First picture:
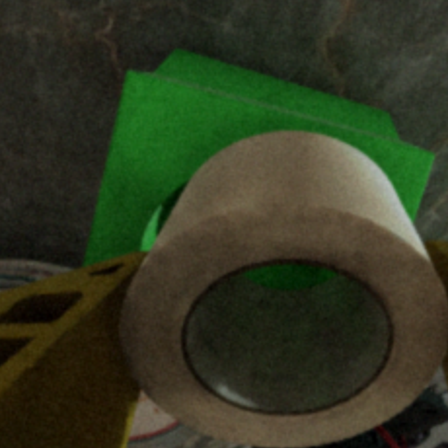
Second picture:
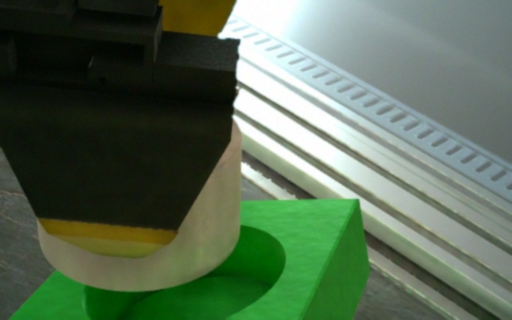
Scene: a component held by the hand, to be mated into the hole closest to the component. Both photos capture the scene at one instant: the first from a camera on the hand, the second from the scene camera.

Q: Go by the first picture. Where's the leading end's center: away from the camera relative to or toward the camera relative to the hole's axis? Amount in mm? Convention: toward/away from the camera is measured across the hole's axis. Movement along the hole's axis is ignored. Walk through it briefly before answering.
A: The first picture: leading end at (290, 235), hole at (248, 263)
The second picture: leading end at (141, 229), hole at (183, 273)
Let g be the gap along the axis, d the offset away from the first picture's camera, and s the offset to the right in the first picture
s ≈ 13.8 mm
In the first picture it looks -7.0 mm out along the axis: 0.46 g + 0.88 d - 0.1 s = -7.0
In the second picture it looks 17.9 mm out along the axis: 0.88 g - 0.07 d + 0.47 s = 17.9
Solving: g = 12.0 mm, d = -12.6 mm
Answer: toward, 12.6 mm

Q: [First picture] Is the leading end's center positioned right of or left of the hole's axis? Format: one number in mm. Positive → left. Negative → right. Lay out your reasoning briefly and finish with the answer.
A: Leading end at (290, 235), hole at (248, 263)
Gap along the axis ≈ 11.9 mm
Pushed straight in, it lands at (286, 220)
Its miss has a component of 42.9 px right
Scale that way ≈ 3.1 px/mm
Offset = 42.9 / 3.1 = 13.8 mm
Answer: -13.8

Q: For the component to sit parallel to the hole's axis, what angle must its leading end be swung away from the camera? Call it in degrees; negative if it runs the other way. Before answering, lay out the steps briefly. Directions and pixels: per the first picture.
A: Leading end at (290, 235)
30 mm back along its center line: (289, 319)
If it were straight, that would be at (306, 293)
The difference has a component of 25.1 px away from the camera
At about 4.19 px/mm, that's 25.1 / 4.19 = 6.0 mm
Its tail end leans asin(6.0 / 30) = 12° that way, so its leading end points toward the camera
Answer: 12

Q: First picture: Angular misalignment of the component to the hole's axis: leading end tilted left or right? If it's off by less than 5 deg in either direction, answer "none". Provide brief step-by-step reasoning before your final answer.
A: Leading end at (290, 235)
30 mm back along its center line: (289, 319)
If it were straight, that would be at (306, 293)
The difference has a component of 19.9 px left
At about 4.63 px/mm, that's 19.9 / 4.63 = 4.3 mm
Its tail end leans asin(4.3 / 30) = 8° that way, so its leading end points right
Answer: right
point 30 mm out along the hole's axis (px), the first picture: (248, 322)
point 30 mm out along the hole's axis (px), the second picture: (163, 191)
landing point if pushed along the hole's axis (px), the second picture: (149, 260)
